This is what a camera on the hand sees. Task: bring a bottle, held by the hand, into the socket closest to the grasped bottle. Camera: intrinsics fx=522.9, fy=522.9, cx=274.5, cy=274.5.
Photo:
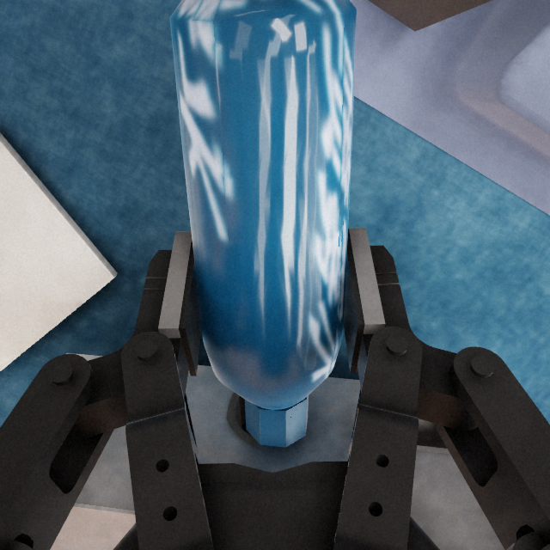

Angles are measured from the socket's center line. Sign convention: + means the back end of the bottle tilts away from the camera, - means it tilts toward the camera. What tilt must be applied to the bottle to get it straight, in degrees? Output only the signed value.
-9
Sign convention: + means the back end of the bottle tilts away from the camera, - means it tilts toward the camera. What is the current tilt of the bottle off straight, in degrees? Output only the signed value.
+9
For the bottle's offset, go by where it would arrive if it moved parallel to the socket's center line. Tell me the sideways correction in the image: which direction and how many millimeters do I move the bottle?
Left, 3.4 mm
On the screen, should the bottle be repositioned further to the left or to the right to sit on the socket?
It should be repositioned further to the left.
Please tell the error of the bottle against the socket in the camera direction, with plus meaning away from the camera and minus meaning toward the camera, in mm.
-7.3 mm
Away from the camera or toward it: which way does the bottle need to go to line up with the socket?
away
